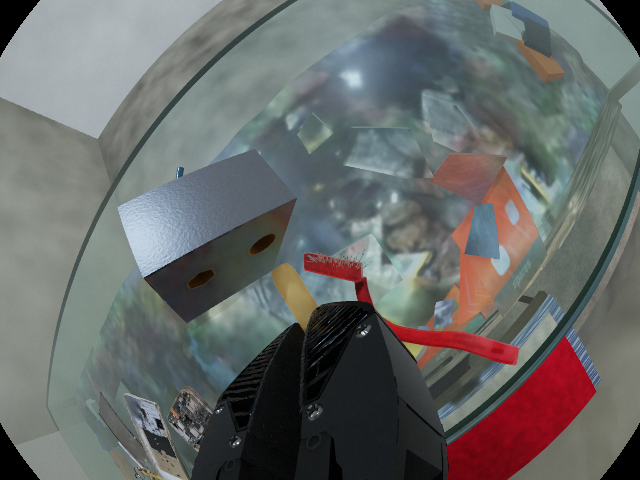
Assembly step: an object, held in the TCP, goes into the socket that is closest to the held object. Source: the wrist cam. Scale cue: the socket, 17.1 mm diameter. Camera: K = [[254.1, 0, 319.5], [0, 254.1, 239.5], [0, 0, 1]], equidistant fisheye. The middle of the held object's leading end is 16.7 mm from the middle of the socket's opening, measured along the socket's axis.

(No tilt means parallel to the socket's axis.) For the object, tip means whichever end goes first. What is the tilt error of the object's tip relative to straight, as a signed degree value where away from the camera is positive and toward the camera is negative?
+5°
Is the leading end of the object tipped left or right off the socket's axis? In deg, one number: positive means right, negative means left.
6
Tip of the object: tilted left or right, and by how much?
Right by 6°
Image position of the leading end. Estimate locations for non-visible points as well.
x=279, y=268
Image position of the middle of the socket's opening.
x=262, y=244
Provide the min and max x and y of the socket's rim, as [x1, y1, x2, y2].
[249, 234, 275, 254]
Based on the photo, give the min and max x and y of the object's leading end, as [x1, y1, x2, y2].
[270, 262, 288, 274]
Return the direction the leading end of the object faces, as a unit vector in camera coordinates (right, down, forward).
[-0.54, -0.78, 0.32]
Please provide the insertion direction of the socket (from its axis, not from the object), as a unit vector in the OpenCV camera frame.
[-0.62, -0.75, 0.22]
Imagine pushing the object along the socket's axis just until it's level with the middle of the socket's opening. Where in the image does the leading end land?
x=262, y=244
